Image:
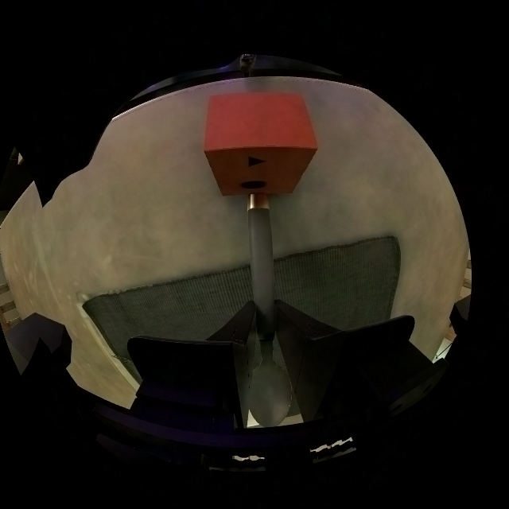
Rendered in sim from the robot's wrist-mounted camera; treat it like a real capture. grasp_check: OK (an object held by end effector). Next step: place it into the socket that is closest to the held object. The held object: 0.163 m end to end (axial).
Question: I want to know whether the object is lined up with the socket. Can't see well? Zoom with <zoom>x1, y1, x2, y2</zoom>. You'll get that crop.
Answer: <zoom>210, 180, 310, 280</zoom>
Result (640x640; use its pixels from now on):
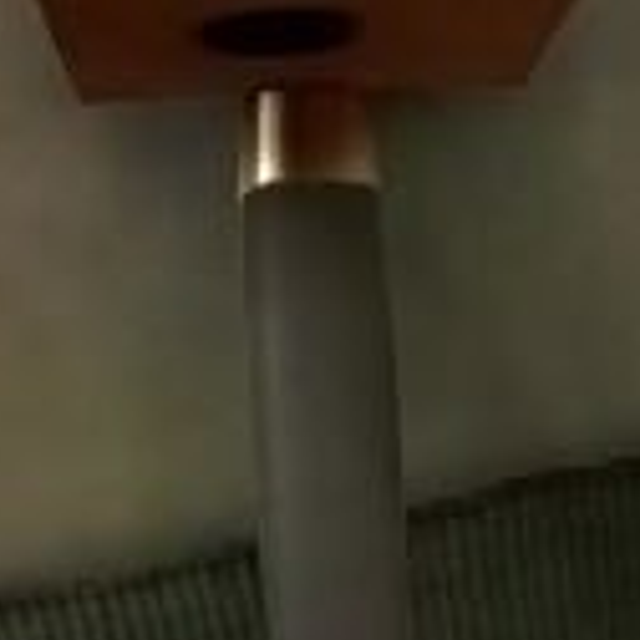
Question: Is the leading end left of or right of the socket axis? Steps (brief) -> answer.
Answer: Leading end at (303, 99), socket at (278, 33)
Gap along the axis ≈ 6.4 mm
Pushed straight in, it lands at (299, 46)
Its miss has a component of 19.4 px right
Scale that way ≈ 9.16 px/mm
Offset = 19.4 / 9.16 = 2.1 mm
=> right
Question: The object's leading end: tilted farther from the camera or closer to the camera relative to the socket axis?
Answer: farther
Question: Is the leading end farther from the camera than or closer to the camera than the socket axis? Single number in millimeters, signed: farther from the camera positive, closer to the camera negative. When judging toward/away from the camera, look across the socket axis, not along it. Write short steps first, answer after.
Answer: Leading end at (303, 99), socket at (278, 33)
Gap along the axis ≈ 6.4 mm
Pushed straight in, it lands at (299, 46)
Its miss has a component of 15.0 px farther from the camera
Scale that way ≈ 3.71 px/mm
Offset = 15.0 / 3.71 = 4.0 mm
=> 4.0
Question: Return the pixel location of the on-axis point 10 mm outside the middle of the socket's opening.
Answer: (284, 118)
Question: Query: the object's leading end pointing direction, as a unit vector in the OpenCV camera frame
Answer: [-0.05, -0.98, 0.20]
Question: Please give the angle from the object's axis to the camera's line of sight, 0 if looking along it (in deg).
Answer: 60
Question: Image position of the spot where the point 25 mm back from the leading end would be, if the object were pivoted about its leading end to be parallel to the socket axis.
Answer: (318, 320)
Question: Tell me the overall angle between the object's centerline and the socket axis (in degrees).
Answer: 9
